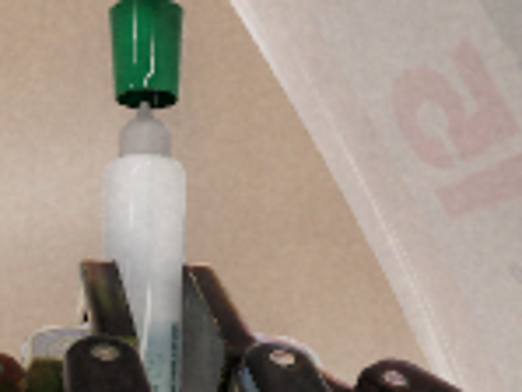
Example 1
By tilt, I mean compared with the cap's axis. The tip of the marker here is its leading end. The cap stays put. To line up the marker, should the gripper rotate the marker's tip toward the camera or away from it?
Rotate the tip 4° toward the camera.
